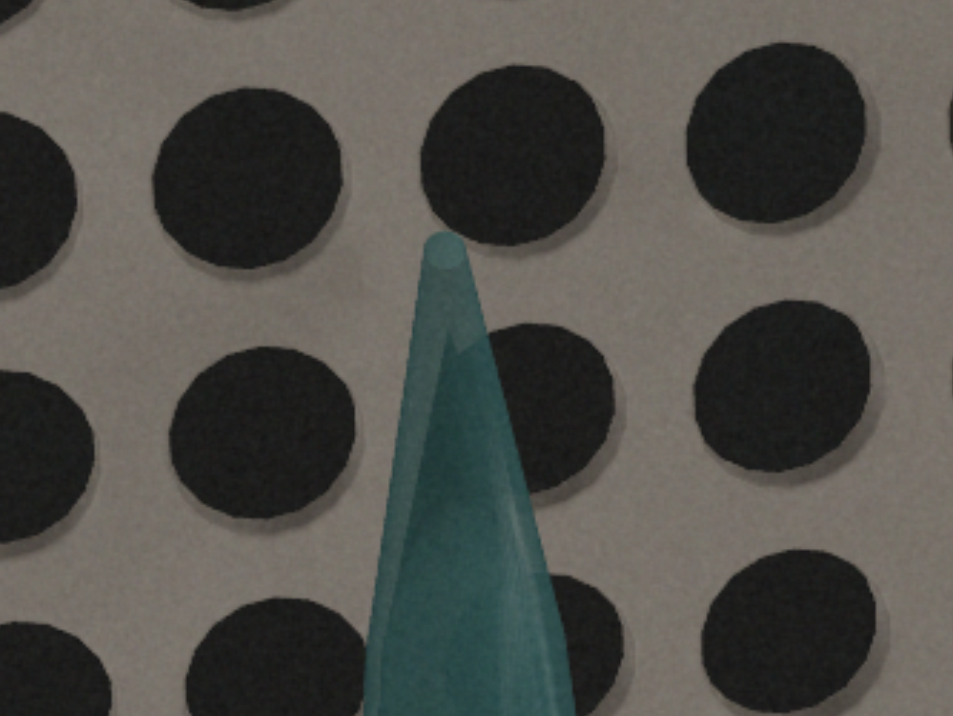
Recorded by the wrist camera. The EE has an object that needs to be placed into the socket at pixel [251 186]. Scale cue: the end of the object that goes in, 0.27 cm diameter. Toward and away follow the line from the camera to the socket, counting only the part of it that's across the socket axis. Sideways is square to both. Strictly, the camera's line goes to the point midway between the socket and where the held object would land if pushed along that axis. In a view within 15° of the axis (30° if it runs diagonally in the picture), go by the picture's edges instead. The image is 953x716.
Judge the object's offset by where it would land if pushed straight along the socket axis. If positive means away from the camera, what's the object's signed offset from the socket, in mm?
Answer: +5.0 mm

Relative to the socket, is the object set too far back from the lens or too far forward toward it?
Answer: Too far back from the lens, 5.0 mm.

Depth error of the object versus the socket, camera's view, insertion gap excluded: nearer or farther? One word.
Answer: farther

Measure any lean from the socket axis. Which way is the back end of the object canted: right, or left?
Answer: It's canted left.

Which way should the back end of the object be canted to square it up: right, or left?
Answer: It should be canted right.

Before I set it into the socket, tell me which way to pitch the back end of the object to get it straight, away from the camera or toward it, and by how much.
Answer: Toward the camera by 3°

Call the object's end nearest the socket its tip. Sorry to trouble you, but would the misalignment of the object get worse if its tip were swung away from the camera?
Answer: No

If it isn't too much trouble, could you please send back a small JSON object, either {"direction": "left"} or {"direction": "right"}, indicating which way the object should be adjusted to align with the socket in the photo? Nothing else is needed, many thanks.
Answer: {"direction": "left"}

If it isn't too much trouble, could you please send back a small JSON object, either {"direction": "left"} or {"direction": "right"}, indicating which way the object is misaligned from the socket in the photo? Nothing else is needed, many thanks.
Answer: {"direction": "right"}
